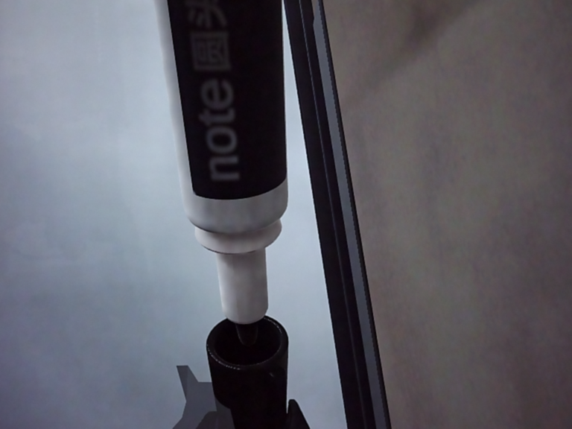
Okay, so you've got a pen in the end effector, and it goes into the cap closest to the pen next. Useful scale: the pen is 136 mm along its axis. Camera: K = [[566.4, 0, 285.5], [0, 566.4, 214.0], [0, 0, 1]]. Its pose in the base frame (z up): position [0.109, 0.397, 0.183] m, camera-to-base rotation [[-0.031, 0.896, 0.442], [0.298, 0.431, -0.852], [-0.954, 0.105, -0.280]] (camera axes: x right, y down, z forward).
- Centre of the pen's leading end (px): (248, 344)
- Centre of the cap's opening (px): (247, 339)
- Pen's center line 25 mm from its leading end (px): (237, 216)
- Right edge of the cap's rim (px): (281, 336)
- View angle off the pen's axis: 47 deg
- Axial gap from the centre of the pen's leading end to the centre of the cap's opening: 1.6 mm
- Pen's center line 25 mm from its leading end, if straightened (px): (241, 215)
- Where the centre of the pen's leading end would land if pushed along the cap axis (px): (249, 351)
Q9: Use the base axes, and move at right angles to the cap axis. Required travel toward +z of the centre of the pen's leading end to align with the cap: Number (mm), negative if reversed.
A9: -0.4
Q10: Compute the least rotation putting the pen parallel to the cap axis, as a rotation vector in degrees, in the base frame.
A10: [0, -1, 0]
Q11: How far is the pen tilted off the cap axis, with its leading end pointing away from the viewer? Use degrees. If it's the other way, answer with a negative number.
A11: 0
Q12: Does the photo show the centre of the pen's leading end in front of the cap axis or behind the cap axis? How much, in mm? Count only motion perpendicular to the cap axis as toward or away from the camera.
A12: 2.9 mm in front
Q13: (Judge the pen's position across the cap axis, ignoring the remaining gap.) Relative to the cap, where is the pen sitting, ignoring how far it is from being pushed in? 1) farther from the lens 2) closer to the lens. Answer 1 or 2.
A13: 2
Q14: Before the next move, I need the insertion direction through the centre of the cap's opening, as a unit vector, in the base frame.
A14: [1.00, -0.06, -0.06]
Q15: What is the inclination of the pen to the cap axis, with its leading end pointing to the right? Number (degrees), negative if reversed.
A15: 1
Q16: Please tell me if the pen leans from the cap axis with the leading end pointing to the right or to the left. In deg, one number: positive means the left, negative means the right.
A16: -1
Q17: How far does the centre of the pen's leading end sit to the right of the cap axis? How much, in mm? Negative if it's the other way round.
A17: 0.2
